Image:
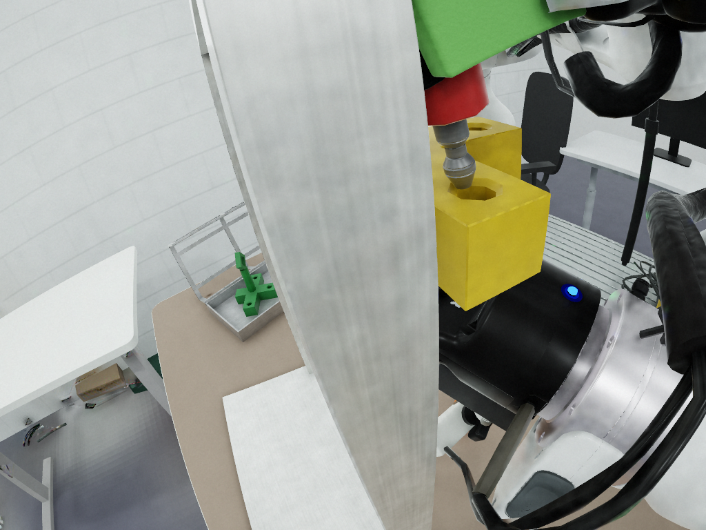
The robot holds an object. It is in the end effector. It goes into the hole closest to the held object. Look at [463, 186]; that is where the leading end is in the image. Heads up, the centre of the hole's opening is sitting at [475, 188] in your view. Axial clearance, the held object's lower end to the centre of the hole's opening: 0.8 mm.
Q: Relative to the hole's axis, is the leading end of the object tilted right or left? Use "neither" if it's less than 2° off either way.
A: right
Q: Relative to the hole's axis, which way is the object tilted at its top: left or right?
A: left
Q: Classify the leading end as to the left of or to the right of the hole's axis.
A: left
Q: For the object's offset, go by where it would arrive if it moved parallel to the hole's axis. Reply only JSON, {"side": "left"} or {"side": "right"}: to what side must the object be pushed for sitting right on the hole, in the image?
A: {"side": "right"}
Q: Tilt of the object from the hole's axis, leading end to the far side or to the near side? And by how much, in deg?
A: far side, 5.4°
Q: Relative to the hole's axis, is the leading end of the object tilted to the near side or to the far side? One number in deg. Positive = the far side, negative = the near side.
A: 5.4
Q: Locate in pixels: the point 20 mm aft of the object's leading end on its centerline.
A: [443, 98]
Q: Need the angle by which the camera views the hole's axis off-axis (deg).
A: 66.2°
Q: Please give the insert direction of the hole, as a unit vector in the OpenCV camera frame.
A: [0.17, 0.81, 0.56]
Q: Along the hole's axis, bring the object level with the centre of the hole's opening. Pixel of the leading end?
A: [463, 189]
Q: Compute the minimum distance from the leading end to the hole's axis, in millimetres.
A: 2.8 mm
